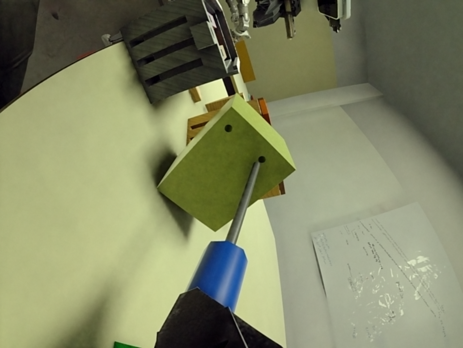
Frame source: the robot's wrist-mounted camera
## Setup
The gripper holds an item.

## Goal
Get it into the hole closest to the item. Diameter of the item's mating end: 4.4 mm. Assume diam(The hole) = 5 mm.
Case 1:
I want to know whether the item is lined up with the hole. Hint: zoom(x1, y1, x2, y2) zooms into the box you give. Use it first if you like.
zoom(200, 130, 300, 230)
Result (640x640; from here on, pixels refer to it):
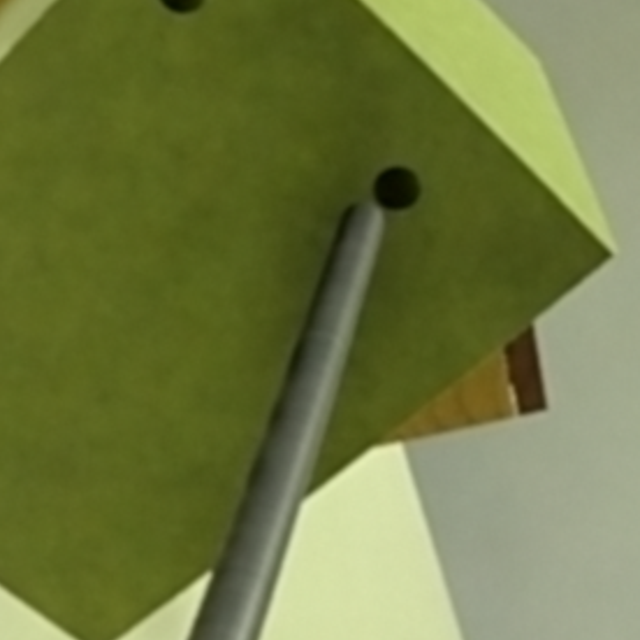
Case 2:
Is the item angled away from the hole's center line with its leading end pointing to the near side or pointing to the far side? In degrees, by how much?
Far side, 3°
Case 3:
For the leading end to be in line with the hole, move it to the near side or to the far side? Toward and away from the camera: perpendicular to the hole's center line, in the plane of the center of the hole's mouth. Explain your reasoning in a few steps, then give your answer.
Leading end at x=364, y=214, hole at x=397, y=188
Gap along the axis ≈ 2.7 mm
Pushed straight in, it lands at x=363, y=202
Its miss has a component of 10.9 px to the far side
Scale that way ≈ 8.74 px/mm
Offset = 10.9 / 8.74 = 1.2 mm
=> Near side
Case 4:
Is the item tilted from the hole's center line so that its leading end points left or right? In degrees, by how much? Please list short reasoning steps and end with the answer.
Leading end at x=364, y=214
50 mm back along its center line: x=267, y=509
If it were straight, that would be at x=385, y=533
The difference has a component of 115.3 px left
At about 14.08 px/mm, that's 115.3 / 14.08 = 8.2 mm
Its tail end leans asin(8.2 / 50) = 9° that way, so its leading end points right
=> Right, 9°
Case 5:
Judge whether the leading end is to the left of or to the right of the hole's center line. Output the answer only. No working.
Left
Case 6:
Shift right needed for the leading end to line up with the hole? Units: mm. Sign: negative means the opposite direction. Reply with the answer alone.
3.6
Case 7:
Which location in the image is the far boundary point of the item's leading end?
x=366, y=233
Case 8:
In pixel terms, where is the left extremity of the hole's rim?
x=372, y=191
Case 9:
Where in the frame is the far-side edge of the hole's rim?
x=399, y=210
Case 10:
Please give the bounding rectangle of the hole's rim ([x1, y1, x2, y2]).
[372, 166, 421, 210]
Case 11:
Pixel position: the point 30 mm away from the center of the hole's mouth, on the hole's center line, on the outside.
x=416, y=344
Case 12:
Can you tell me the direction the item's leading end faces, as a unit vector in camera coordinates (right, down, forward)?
[0.24, -0.46, 0.86]
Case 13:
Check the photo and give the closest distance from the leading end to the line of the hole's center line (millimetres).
3.8 mm
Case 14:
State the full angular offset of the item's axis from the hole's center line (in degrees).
10°
